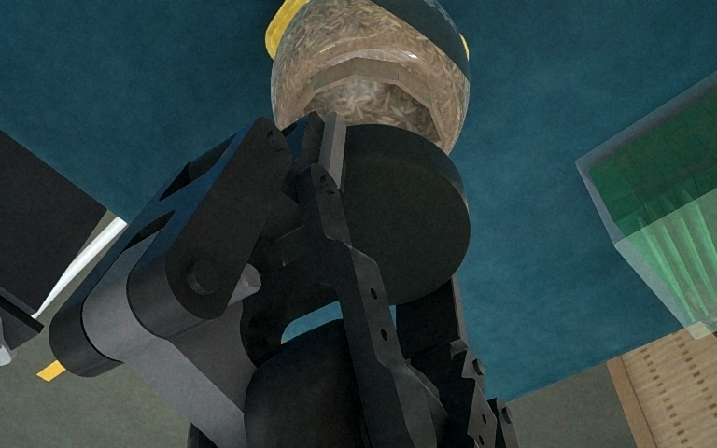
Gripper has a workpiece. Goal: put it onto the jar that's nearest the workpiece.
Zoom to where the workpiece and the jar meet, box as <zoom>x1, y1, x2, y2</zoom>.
<zoom>190, 40, 550, 400</zoom>
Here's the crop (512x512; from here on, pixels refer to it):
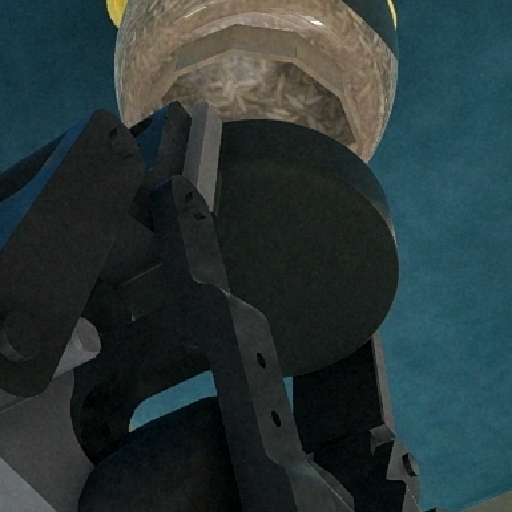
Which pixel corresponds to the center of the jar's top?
(249, 156)
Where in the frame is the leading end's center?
(259, 232)
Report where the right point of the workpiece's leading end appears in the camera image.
(389, 240)
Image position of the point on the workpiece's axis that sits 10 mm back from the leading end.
(257, 257)
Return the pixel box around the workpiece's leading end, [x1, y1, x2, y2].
[129, 116, 390, 327]
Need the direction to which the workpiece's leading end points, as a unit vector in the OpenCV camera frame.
[0.05, -0.62, 0.79]
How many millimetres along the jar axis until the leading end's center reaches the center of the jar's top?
16.9 mm
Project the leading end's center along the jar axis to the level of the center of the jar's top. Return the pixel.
(261, 194)
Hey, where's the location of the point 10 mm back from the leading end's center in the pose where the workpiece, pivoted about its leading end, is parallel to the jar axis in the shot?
(257, 257)
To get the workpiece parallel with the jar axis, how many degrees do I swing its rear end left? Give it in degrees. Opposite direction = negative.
0
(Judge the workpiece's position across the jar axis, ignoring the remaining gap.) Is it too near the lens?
No
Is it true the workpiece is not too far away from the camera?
No
